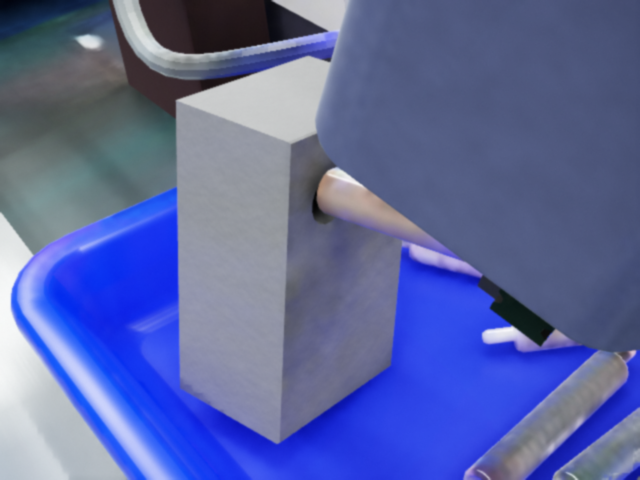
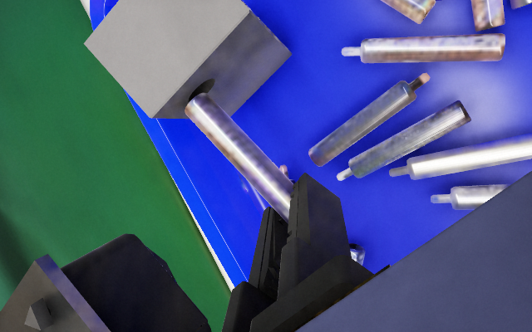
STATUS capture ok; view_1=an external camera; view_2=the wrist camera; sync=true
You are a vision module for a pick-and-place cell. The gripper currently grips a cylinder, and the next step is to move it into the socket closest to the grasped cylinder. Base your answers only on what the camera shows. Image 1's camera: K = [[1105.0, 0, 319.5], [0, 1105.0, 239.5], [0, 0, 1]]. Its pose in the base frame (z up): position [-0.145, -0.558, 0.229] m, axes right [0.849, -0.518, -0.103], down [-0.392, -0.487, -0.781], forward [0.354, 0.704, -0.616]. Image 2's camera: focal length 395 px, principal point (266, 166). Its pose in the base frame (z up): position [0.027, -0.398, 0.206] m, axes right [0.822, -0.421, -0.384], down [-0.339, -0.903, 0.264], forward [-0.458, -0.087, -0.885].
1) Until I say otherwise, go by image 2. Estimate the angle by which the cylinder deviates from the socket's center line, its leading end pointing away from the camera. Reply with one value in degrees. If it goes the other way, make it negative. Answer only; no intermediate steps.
2
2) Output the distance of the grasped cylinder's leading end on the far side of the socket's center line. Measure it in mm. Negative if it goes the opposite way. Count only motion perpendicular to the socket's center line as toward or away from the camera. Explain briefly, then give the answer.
Image 2: leading end at (195, 102), socket at (201, 91)
Image 1: leading end at (330, 189), socket at (329, 198)
Let g be the gap along the axis, d the offset away from image 2's camera, and s the offset to the right in image 2
s ≈ -4.5 mm
In image 2 it looks 1.5 mm out along the axis: 0.95 g + 0.31 d = 1.5
In image 1 it looks -1.8 mm across the axis (down is positive): 0.96 d - 0.29 s = -1.8
Solving: g = 2.6 mm, d = -3.2 mm
Final answer: -3.2
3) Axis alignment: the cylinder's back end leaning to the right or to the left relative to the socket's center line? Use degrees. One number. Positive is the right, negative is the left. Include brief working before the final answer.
Leading end at (195, 102)
30 mm back along its center line: (252, 163)
If it were straight, that would be at (251, 164)
The difference has a component of 1.8 px to the right
At about 2.85 px/mm, that's 1.8 / 2.85 = 0.6 mm
Its back end leans asin(0.6 / 30) = 1° that way, so its leading end points to the left
Final answer: 1
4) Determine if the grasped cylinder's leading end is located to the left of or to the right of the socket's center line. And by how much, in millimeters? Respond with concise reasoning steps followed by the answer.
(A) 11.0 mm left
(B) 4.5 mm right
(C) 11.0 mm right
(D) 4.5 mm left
Leading end at (195, 102), socket at (201, 91)
Gap along the axis ≈ 2.7 mm
Pushed straight in, it lands at (190, 97)
Its miss has a component of 12.5 px to the left
Scale that way ≈ 2.76 px/mm
Offset = 12.5 / 2.76 = 4.5 mm
Final answer: D
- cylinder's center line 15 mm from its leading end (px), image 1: (385, 207)
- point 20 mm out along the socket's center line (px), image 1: (400, 226)
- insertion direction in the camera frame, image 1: [-0.77, -0.33, 0.55]
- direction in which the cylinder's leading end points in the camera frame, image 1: [-0.79, -0.29, 0.54]
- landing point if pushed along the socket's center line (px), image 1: (320, 186)
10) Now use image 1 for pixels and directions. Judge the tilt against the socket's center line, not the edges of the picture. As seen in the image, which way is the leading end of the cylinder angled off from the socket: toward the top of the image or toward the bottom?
bottom
